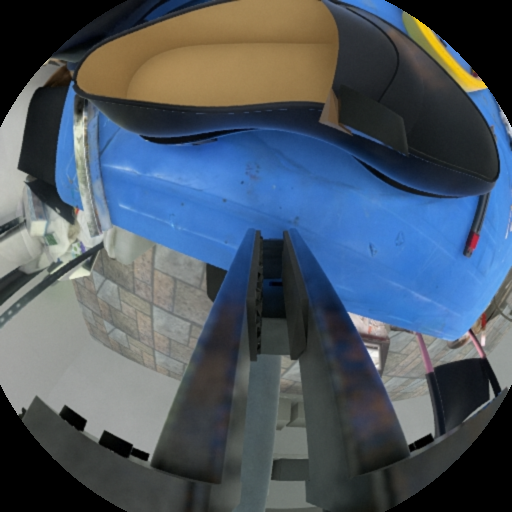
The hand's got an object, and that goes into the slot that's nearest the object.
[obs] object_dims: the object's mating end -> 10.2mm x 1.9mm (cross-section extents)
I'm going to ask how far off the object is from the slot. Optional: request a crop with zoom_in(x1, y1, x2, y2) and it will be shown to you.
zoom_in(220, 220, 320, 320)
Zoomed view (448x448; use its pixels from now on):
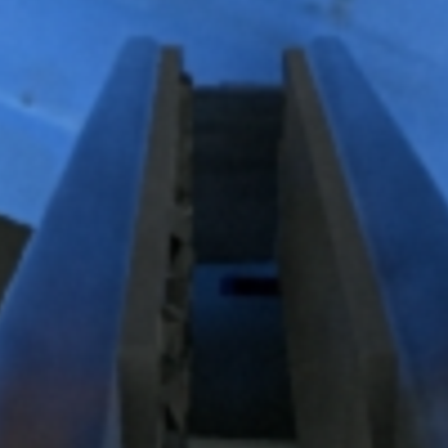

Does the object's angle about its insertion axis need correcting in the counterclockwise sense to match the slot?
No.

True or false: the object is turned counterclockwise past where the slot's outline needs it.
True

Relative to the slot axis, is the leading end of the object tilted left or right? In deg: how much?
0°

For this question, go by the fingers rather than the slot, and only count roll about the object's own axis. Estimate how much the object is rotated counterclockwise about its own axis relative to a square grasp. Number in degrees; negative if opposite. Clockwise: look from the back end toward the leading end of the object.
+6

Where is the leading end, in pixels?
[233, 264]

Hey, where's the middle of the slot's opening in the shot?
[285, 287]

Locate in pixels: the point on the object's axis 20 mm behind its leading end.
[238, 86]

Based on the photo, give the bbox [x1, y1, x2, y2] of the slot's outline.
[231, 277, 337, 296]

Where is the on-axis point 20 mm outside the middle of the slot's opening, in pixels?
[294, 115]

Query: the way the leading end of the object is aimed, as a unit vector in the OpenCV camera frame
[0.01, 0.90, 0.44]

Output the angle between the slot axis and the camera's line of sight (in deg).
56°

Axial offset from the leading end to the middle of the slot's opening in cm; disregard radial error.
0.3 cm

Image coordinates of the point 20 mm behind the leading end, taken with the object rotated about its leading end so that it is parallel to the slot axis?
[236, 87]

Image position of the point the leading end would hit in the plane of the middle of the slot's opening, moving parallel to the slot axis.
[232, 286]
